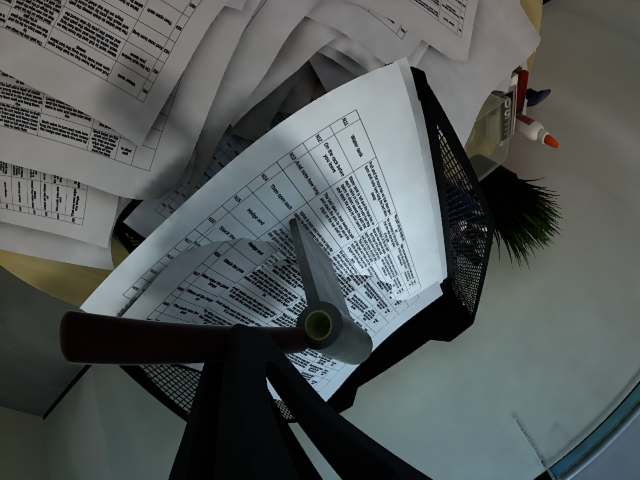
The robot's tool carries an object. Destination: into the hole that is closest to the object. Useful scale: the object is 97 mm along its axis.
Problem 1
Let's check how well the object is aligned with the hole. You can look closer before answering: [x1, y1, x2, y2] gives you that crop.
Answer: [240, 290, 350, 400]
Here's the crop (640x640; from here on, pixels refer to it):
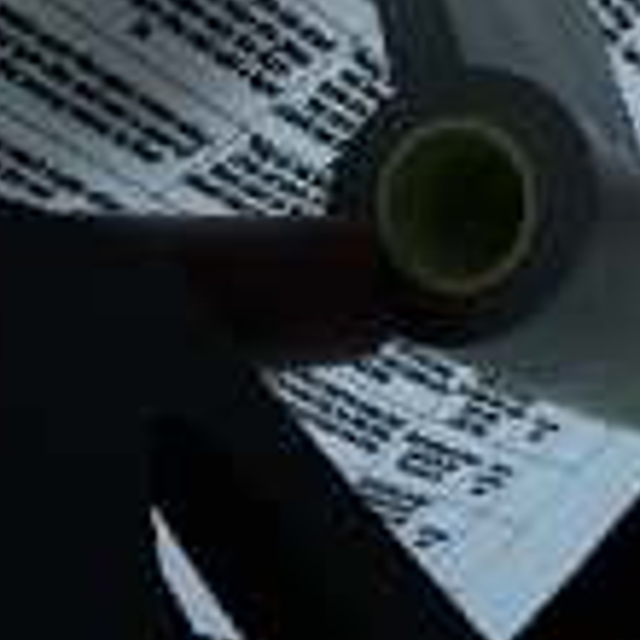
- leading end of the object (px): (347, 288)
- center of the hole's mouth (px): (455, 203)
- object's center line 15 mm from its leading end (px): (233, 295)
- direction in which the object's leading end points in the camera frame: [0.46, 0.24, 0.85]
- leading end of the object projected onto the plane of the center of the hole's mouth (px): (353, 291)
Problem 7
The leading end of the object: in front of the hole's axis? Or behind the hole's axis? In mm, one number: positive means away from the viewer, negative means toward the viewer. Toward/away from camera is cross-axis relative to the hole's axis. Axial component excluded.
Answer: 4.1
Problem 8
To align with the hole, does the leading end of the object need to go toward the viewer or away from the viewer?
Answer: toward
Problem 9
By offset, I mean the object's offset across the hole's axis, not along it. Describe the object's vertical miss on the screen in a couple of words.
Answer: Too far down
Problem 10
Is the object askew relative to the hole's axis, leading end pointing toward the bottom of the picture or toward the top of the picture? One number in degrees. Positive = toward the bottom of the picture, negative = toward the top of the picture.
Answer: -15
